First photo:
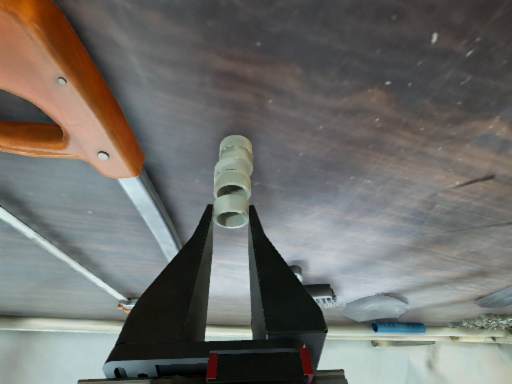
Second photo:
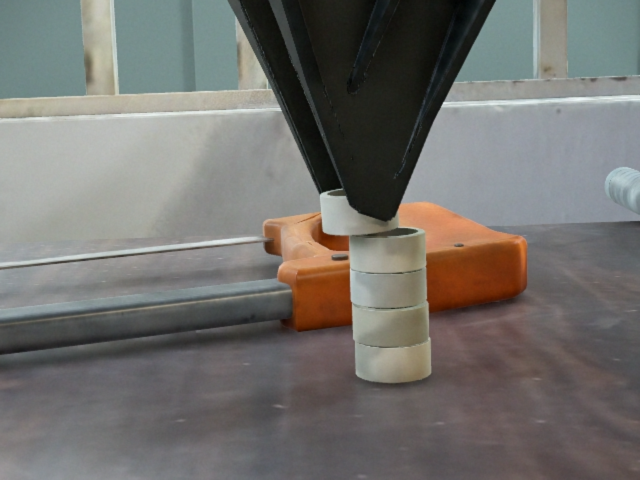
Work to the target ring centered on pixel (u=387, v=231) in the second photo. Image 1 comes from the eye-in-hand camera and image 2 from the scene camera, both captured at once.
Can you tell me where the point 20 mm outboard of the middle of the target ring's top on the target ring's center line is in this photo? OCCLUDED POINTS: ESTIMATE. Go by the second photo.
(385, 159)

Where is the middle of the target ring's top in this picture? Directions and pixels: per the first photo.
(232, 194)

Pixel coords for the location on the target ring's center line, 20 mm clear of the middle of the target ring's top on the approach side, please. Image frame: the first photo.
(231, 224)

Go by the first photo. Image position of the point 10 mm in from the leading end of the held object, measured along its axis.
(231, 219)

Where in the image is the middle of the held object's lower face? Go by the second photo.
(361, 228)

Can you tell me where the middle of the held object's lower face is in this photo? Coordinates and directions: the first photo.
(231, 204)

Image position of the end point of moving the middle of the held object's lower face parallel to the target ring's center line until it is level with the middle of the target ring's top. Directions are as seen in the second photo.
(361, 233)

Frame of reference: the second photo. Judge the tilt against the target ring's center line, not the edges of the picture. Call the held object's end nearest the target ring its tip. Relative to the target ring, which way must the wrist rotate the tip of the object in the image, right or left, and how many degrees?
Left, 3 degrees

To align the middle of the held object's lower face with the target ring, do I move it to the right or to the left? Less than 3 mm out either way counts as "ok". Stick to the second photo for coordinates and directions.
Right

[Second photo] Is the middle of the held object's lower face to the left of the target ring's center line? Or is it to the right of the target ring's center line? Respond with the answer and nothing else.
Left

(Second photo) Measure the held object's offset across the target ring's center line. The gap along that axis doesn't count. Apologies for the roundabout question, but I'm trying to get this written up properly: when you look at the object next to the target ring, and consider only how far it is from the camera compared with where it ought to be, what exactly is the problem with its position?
It's too close to the camera

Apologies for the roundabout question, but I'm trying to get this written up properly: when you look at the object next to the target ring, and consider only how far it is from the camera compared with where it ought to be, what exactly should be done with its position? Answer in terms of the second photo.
Move it farther from the camera

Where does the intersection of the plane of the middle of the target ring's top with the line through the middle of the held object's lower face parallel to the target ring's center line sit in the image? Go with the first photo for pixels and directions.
(231, 202)

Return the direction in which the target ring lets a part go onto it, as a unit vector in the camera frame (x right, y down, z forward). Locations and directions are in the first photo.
[-0.04, -0.78, 0.63]

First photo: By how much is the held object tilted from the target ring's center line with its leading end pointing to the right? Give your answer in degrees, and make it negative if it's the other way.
0
